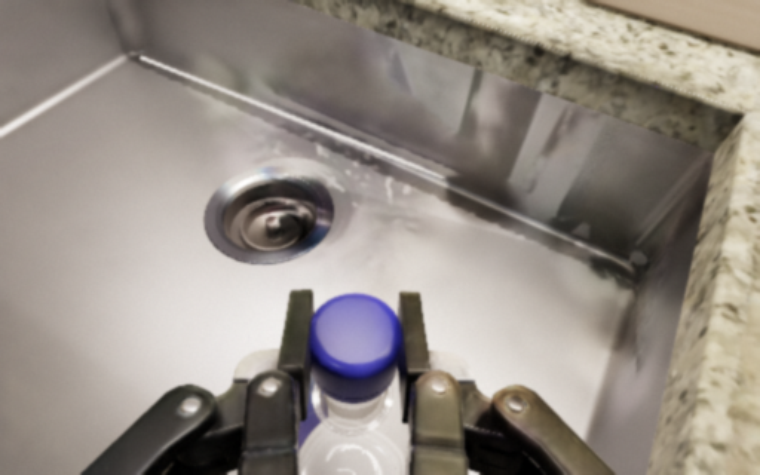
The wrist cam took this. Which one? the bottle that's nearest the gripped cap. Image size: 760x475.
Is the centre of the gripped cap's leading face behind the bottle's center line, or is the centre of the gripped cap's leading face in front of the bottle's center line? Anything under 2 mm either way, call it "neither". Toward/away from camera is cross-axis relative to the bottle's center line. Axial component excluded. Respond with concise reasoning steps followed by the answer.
Lower end at (354, 361), bottle at (353, 372)
Gap along the axis ≈ 2.3 mm
Pushed straight on, it lands at (354, 364)
Its miss has a component of 8.2 px away from the viewer
Scale that way ≈ 2.77 px/mm
Offset = 8.2 / 2.77 = 3.0 mm
Answer: Behind
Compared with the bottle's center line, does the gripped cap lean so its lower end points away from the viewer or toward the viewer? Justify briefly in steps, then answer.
Lower end at (354, 361)
20 mm back along its center line: (355, 332)
If it were straight, that would be at (354, 335)
The difference has a component of 3.4 px away from the viewer
At about 2.93 px/mm, that's 3.4 / 2.93 = 1.2 mm
Its upper end leans asin(1.2 / 20) = 3° that way, so its lower end points toward the viewer
Answer: Toward
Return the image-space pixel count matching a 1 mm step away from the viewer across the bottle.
2.8
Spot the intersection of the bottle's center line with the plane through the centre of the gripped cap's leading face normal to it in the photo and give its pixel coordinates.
(353, 369)
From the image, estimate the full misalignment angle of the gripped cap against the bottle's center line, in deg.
3°
